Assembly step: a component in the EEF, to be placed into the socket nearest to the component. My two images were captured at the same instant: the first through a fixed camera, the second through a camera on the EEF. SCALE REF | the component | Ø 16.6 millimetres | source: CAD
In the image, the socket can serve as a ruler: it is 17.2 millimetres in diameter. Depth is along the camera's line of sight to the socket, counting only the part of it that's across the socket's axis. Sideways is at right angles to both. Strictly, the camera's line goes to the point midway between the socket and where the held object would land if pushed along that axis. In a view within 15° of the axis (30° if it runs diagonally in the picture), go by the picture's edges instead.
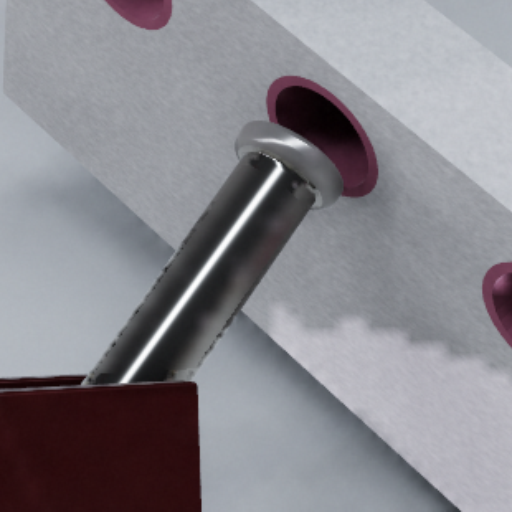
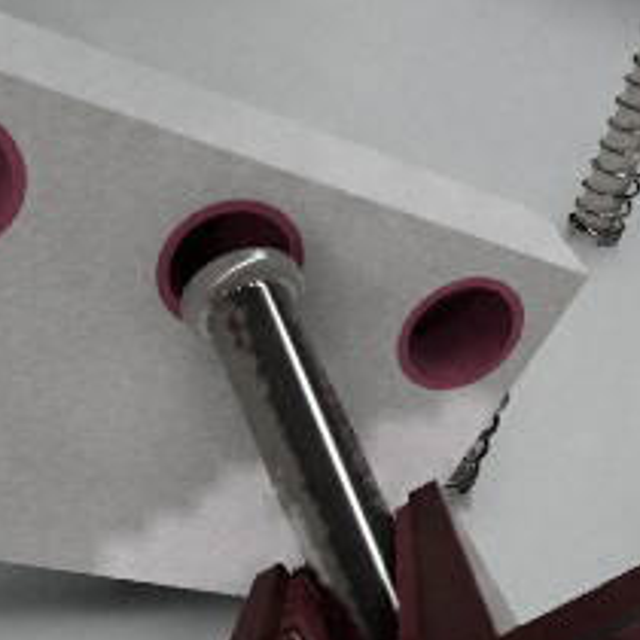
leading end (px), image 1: (295, 155)
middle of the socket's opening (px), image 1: (320, 137)
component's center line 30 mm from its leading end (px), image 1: (176, 325)
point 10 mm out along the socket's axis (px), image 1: (273, 176)
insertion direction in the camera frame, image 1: [0.73, -0.54, 0.41]
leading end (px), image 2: (238, 288)
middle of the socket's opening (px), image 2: (230, 267)
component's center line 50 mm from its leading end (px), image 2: (380, 612)
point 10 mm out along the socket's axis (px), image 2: (250, 309)
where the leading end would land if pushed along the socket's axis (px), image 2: (228, 267)
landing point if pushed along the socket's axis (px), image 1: (319, 136)

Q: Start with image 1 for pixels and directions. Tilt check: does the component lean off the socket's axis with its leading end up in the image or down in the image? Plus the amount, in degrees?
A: up, 14°

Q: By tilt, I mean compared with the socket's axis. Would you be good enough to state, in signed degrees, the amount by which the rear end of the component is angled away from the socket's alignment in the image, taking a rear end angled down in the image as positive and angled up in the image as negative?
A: +14°

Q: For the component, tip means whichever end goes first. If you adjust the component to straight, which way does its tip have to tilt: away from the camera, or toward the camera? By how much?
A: Away from the camera, 8 degrees

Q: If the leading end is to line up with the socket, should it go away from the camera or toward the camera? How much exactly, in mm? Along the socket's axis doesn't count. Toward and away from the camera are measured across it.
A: toward, 0.2 mm
